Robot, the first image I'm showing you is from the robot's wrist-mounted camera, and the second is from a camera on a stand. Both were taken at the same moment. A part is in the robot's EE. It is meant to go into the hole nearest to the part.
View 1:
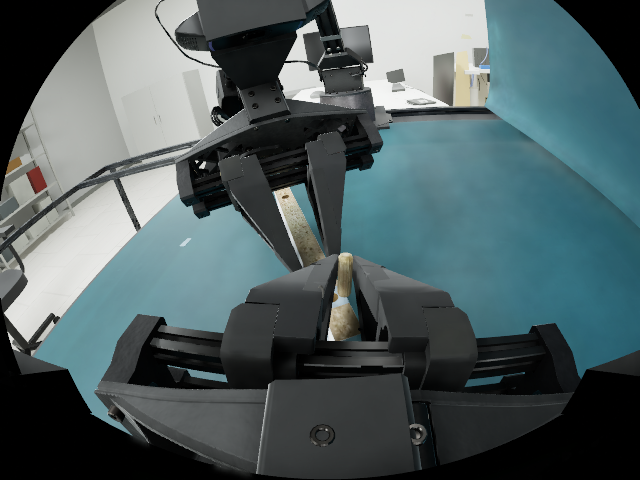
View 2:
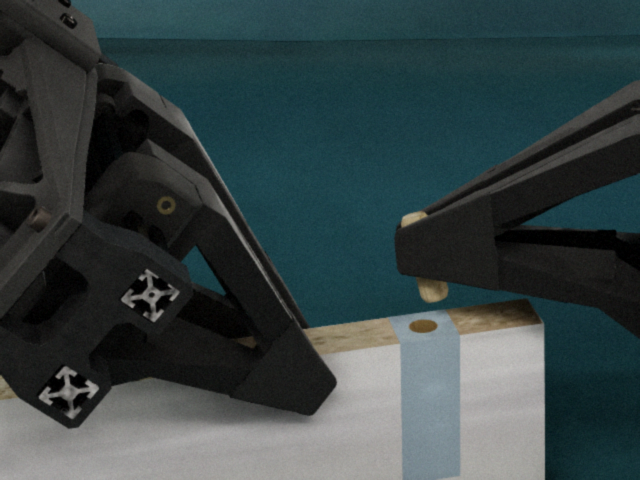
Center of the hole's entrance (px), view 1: (331, 297)
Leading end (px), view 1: (344, 294)
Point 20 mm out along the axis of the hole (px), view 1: (326, 272)
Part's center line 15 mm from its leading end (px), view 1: (345, 271)
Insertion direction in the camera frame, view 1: [0.17, 0.82, 0.54]
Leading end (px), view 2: (436, 298)
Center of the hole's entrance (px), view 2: (423, 326)
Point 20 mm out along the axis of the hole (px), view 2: (419, 261)
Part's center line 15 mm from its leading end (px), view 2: (422, 248)
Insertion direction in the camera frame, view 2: [0.07, 0.90, 0.43]
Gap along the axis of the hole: 5 mm
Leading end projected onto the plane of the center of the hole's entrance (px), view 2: (436, 313)
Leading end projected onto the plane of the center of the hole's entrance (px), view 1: (344, 300)
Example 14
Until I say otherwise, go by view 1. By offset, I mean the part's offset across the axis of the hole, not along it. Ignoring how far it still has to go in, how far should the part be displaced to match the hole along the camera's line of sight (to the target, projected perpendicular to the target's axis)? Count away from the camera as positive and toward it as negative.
+4 mm
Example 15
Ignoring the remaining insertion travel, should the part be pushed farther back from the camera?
Yes.
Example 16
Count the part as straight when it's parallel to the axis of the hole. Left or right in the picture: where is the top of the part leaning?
Right
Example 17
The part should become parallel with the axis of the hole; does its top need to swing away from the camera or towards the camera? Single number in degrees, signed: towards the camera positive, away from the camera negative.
12.0
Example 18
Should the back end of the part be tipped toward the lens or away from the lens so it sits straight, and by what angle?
Toward the lens, 12.0°
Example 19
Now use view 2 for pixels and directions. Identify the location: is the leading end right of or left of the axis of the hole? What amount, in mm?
4 mm right
